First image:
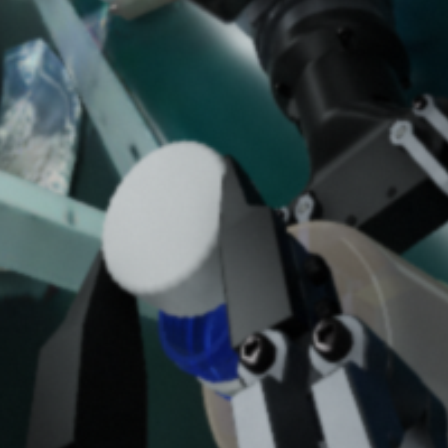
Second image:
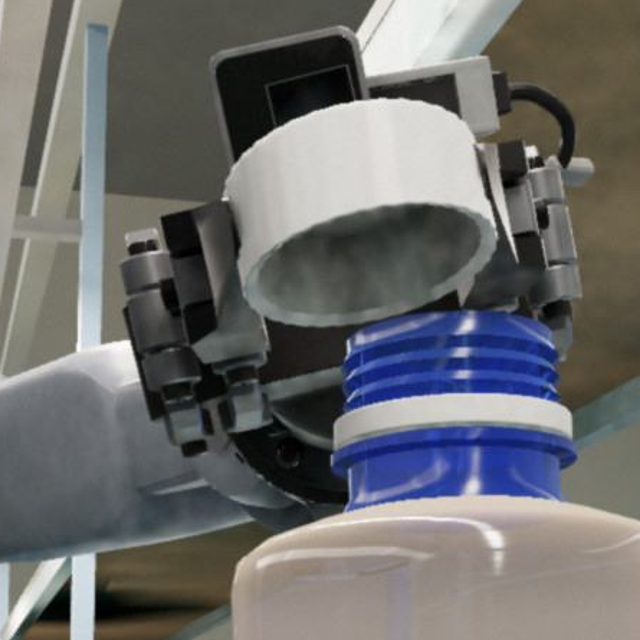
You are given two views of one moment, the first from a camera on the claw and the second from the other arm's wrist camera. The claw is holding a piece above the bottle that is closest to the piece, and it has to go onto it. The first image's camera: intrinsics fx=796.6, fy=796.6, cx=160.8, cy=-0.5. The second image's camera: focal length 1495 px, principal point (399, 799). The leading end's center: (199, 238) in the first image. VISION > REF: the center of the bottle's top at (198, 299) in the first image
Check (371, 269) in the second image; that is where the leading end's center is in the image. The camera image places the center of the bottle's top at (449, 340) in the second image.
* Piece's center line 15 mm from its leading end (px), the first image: (161, 212)
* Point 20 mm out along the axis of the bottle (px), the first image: (134, 269)
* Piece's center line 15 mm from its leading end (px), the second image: (348, 170)
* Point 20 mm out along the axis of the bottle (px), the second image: (446, 202)
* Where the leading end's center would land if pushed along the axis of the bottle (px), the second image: (372, 329)
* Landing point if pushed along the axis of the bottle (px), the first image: (225, 251)

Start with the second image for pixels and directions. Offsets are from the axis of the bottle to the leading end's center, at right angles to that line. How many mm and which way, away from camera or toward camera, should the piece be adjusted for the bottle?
6.6 mm away from the camera.

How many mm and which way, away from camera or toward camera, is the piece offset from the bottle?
6.6 mm toward the camera.

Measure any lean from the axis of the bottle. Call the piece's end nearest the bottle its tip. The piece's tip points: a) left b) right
b

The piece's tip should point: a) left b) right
a

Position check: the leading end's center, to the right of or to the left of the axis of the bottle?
Left

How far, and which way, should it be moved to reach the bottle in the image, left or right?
11.0 mm right

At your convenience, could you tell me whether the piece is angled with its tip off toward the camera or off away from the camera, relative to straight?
Toward

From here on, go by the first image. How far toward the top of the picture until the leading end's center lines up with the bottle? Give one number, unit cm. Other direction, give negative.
-1.27
